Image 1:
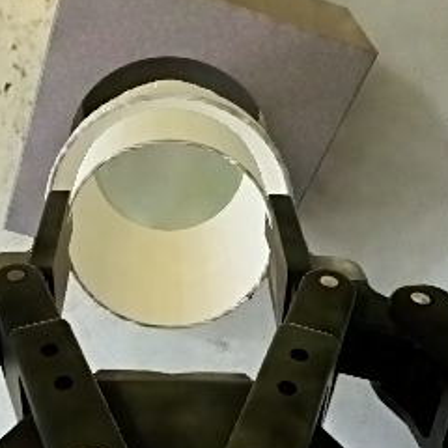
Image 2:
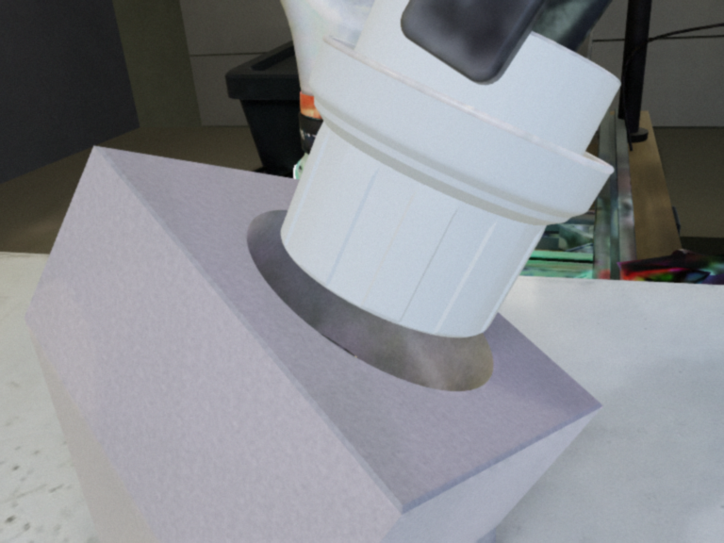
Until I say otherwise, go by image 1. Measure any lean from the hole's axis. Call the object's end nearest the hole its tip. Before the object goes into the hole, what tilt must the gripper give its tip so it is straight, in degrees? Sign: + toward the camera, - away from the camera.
+8°

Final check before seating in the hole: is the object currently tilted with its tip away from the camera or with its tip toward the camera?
It is tilted with its tip 8° away from the camera.

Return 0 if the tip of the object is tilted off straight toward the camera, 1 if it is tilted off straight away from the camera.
1
